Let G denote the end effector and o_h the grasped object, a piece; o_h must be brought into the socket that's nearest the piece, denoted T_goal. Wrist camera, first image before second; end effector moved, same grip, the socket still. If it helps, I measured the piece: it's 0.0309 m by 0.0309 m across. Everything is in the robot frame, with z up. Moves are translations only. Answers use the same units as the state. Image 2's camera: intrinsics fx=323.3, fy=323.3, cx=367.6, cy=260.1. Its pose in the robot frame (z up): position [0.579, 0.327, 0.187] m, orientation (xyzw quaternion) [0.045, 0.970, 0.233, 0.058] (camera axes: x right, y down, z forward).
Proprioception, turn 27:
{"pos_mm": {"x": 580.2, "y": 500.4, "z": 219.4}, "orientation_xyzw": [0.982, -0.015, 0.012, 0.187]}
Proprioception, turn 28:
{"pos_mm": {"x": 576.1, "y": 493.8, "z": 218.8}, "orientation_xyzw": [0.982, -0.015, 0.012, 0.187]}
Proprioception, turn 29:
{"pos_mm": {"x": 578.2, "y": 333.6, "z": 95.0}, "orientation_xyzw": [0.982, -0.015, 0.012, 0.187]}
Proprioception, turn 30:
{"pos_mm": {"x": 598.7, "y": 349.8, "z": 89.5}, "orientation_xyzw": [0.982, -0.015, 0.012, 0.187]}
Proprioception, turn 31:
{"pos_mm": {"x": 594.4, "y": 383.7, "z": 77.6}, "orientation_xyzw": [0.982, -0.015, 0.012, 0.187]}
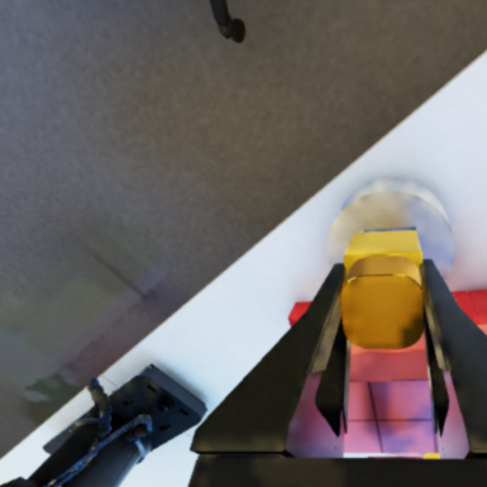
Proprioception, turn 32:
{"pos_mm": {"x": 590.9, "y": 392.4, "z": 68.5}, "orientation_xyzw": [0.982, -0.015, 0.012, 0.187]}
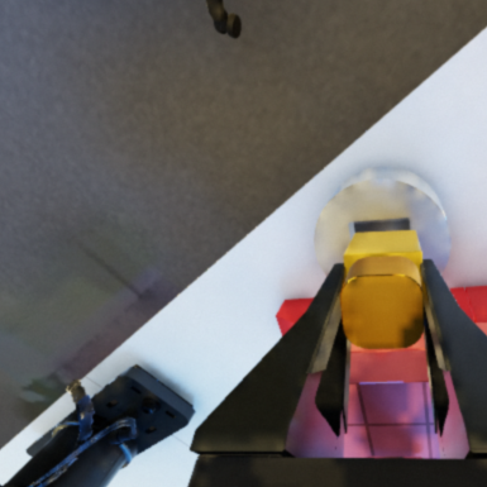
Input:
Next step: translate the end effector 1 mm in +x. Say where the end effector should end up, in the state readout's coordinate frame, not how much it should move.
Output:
{"x": 591.9, "y": 392.4, "z": 68.5}
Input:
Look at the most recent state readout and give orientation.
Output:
[0.982, -0.015, 0.012, 0.187]
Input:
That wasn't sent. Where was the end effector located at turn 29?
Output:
{"x": 578.2, "y": 333.6, "z": 95.0}
